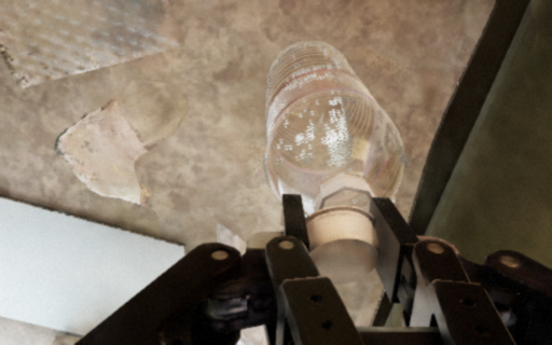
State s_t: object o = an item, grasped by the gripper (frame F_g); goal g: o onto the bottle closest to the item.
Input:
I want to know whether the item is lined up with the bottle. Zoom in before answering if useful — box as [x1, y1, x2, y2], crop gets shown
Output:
[260, 180, 410, 330]
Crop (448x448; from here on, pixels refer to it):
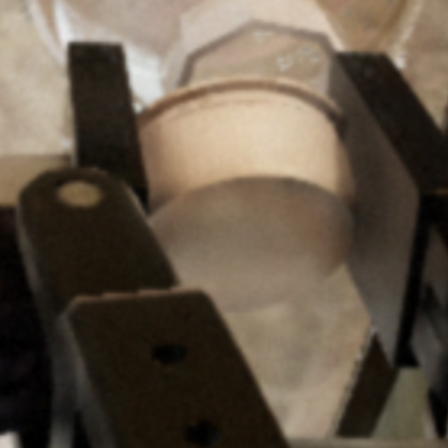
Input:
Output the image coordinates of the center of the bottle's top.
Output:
[262, 102]
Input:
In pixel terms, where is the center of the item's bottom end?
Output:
[226, 157]
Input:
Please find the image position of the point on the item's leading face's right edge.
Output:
[348, 129]
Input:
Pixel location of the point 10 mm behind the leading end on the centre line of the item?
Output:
[241, 222]
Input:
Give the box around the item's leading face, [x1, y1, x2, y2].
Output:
[104, 73, 348, 231]
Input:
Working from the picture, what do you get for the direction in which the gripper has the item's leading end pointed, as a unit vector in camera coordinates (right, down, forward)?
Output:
[-0.08, -0.67, 0.74]
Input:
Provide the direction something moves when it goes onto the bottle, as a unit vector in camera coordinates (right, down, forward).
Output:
[-0.01, -0.44, 0.90]
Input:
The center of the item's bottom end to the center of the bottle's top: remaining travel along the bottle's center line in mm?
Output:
10 mm
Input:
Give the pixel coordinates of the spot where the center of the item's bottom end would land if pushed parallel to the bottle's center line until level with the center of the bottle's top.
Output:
[216, 114]
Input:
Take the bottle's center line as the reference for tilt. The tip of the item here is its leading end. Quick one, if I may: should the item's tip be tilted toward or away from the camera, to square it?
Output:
Away
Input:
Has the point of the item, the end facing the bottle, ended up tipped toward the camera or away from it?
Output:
Toward the camera
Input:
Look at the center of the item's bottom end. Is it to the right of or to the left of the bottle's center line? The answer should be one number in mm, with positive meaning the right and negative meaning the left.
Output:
-6
